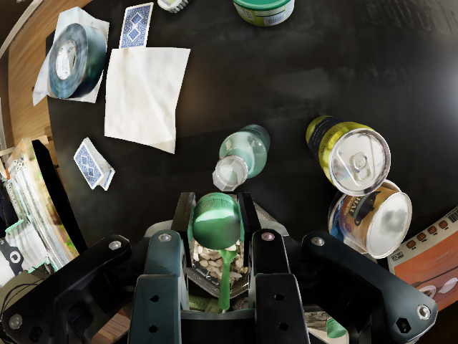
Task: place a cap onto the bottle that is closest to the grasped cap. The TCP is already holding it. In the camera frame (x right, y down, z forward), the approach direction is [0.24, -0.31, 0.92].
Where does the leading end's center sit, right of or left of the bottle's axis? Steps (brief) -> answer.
Leading end at (216, 212), bottle at (226, 178)
Gap along the axis ≈ 35.9 mm
Pushed straight on, it lands at (231, 187)
Its miss has a component of 5.2 px right
Scale that way ≈ 1.38 px/mm
Offset = 5.2 / 1.38 = 3.8 mm
So: right

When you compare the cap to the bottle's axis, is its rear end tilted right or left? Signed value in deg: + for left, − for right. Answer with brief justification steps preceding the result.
Leading end at (216, 212)
10 mm back along its center line: (216, 221)
If it were straight, that would be at (211, 221)
The difference has a component of 5.2 px right
At about 1.85 px/mm, that's 5.2 / 1.85 = 2.8 mm
Its rear end leans asin(2.8 / 10) = 16° that way, so its leading end points left
So: -16

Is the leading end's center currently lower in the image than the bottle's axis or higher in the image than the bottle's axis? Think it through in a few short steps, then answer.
Leading end at (216, 212), bottle at (226, 178)
Gap along the axis ≈ 35.9 mm
Pushed straight on, it lands at (231, 187)
Its miss has a component of 8.9 px down in the image
Scale that way ≈ 1.31 px/mm
Offset = 8.9 / 1.31 = 6.8 mm
So: lower
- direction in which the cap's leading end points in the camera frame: [-0.05, -0.34, 0.94]
